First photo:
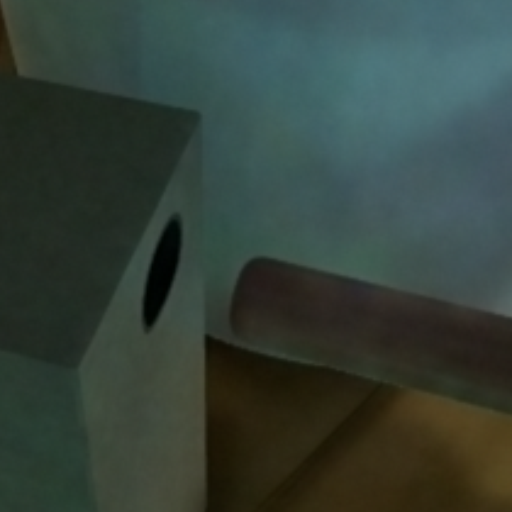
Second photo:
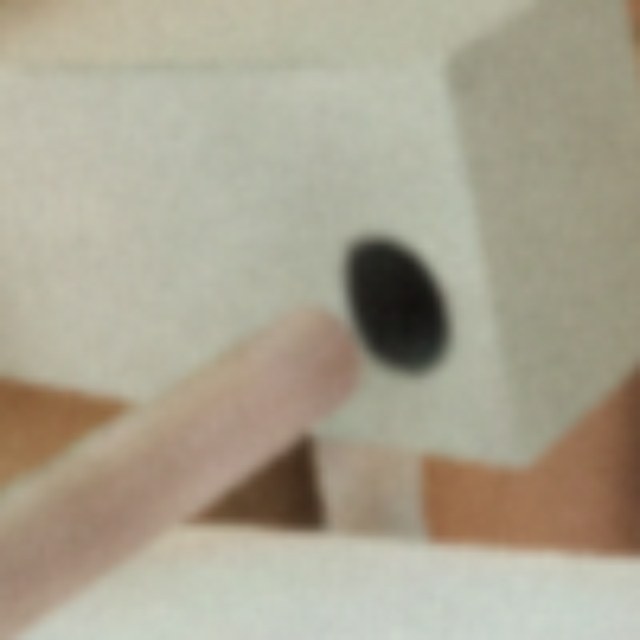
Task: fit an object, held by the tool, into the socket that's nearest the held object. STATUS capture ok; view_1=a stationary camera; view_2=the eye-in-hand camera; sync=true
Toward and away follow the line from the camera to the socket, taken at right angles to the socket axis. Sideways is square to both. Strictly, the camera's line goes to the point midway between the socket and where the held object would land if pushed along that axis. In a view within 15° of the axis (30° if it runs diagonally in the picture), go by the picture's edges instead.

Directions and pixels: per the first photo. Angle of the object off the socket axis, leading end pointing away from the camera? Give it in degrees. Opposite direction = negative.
-5.7
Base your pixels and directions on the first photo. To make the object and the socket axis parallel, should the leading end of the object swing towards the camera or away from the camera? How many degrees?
5.7° away
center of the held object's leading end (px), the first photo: (233, 294)
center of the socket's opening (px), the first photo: (162, 272)
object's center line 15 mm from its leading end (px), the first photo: (348, 322)
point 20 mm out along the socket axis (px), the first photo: (311, 308)
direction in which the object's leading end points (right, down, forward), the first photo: [-0.96, -0.21, 0.16]
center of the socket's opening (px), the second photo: (394, 305)
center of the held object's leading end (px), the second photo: (334, 342)
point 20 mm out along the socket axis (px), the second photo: (275, 391)
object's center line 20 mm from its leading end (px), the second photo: (198, 440)
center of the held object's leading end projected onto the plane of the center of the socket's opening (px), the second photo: (390, 301)
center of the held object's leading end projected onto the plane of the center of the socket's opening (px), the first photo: (161, 277)
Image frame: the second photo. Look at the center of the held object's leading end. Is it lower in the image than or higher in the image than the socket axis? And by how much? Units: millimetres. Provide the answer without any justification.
0.6 mm higher
